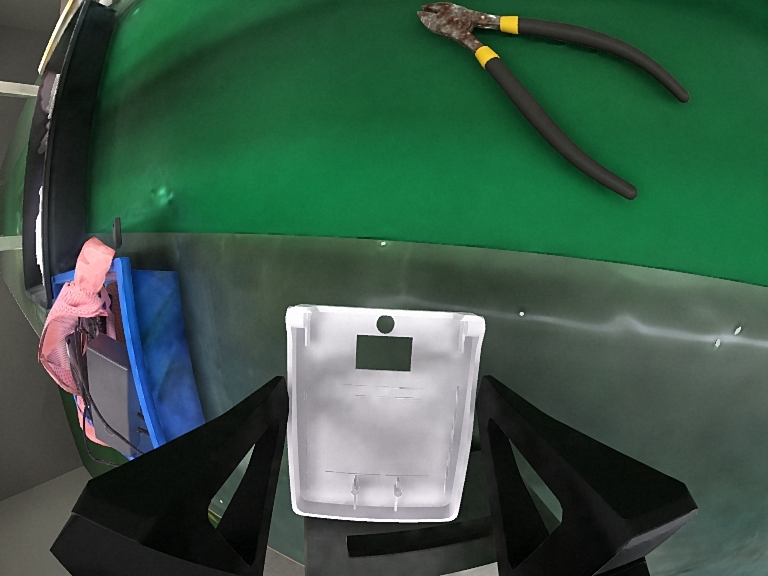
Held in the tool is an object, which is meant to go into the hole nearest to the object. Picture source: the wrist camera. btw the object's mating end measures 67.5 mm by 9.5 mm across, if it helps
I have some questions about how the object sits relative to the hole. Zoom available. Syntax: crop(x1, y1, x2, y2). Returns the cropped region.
crop(180, 186, 570, 576)
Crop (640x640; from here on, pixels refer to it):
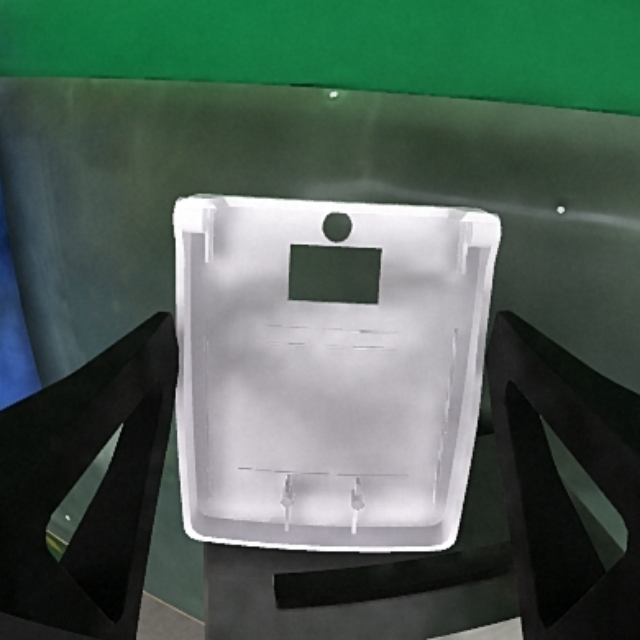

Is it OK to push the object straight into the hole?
Not yet. Tilt the object's tail end 6° to the near side, pivoting on its leading end. Twist it 10° counterclockwise, as seen from its tail end. Shift the object 2.5 cm right and 0.5 cm to the near side. Then guide it straight in.

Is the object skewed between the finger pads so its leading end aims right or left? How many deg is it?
left, 2°
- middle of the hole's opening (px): (414, 576)
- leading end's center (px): (319, 539)
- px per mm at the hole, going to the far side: 2.8
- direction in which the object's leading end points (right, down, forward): [-0.05, 1.00, 0.06]
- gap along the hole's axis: 0.5 cm
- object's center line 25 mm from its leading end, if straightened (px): (324, 469)
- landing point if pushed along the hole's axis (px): (319, 552)
